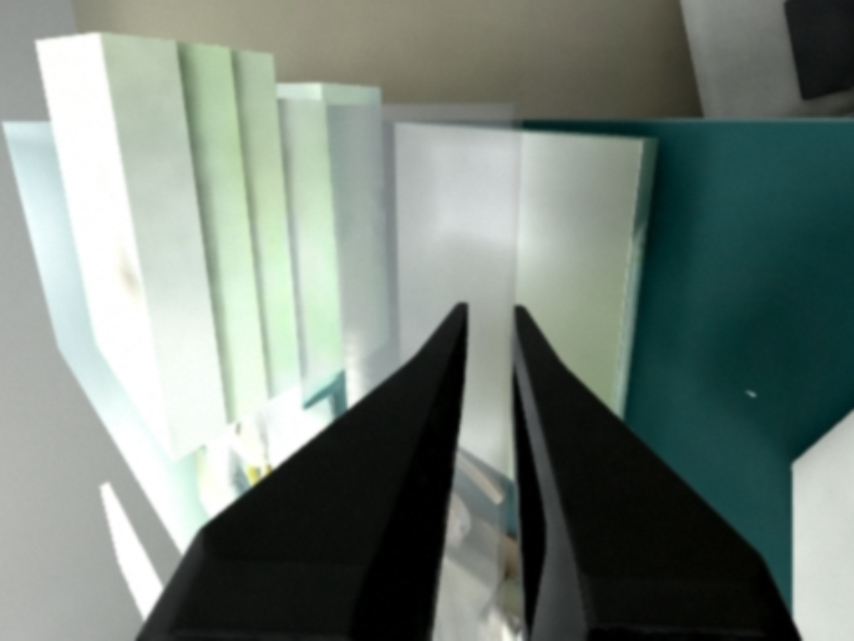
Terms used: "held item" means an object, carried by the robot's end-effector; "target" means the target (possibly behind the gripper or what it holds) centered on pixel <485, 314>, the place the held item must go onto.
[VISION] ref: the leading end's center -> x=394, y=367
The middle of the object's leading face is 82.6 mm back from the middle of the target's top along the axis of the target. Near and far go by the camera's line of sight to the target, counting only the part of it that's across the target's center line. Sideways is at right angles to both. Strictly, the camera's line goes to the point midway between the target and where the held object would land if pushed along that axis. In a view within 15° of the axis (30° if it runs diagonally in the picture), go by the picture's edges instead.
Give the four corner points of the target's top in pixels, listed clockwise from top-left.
x=390, y=121, x=647, y=139, x=597, y=542, x=396, y=409

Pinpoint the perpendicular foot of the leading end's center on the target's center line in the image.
x=381, y=380

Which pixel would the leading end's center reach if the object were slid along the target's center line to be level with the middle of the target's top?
x=498, y=302

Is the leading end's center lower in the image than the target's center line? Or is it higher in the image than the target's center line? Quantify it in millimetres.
1.6 mm higher

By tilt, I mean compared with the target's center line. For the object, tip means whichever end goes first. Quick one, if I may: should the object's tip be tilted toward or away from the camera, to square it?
Away

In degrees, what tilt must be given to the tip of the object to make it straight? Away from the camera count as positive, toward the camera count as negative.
+15°

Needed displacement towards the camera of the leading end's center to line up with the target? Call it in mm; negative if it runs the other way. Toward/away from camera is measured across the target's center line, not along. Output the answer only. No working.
-14.7

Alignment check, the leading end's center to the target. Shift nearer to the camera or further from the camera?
further

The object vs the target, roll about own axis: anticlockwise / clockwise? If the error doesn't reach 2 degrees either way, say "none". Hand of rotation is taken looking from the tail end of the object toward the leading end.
none

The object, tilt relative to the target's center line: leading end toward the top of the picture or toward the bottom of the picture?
down
